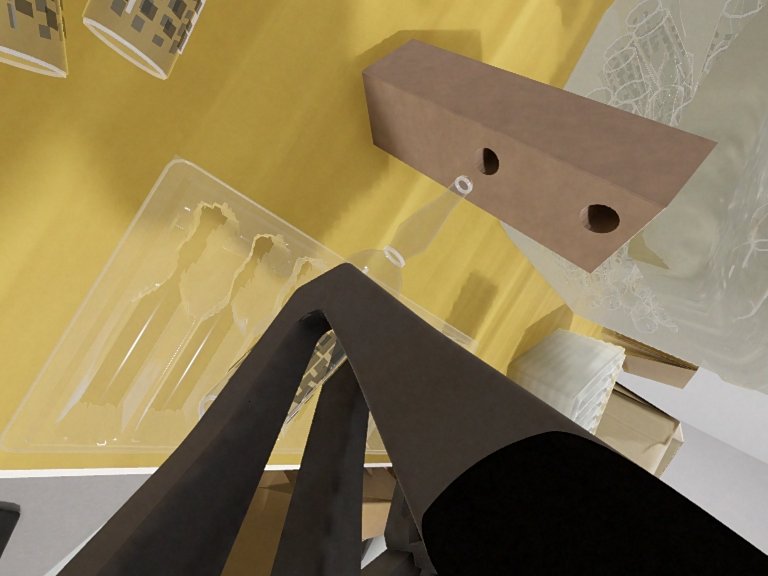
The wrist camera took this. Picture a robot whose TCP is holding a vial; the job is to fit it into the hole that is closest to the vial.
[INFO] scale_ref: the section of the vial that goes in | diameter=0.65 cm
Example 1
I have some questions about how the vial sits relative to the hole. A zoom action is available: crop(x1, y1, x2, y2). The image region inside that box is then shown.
crop(360, 110, 570, 320)
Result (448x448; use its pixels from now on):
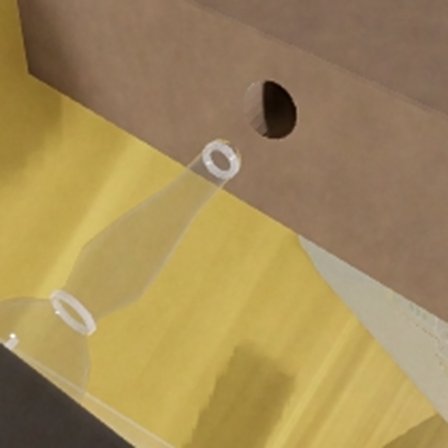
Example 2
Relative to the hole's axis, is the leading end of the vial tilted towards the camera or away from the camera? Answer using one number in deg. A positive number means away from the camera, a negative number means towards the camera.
-1
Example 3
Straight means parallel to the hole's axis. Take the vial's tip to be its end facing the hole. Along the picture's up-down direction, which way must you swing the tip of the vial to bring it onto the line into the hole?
Downward
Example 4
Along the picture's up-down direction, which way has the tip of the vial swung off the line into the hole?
Upward
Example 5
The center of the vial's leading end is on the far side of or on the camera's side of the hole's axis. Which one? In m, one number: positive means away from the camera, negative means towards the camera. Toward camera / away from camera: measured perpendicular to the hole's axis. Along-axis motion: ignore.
-0.004
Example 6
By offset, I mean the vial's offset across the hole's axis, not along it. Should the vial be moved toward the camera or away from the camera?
away from the camera
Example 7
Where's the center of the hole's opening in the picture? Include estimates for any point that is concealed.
(269, 110)
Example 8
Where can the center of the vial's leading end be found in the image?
(234, 146)
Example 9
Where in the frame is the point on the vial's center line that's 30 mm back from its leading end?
(83, 301)
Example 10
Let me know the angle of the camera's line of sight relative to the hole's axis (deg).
46°
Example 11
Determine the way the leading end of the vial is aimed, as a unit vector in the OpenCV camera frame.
[0.67, -0.71, 0.22]
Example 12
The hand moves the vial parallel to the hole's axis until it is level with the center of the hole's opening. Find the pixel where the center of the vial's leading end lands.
(289, 98)
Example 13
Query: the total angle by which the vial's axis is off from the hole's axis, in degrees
4°
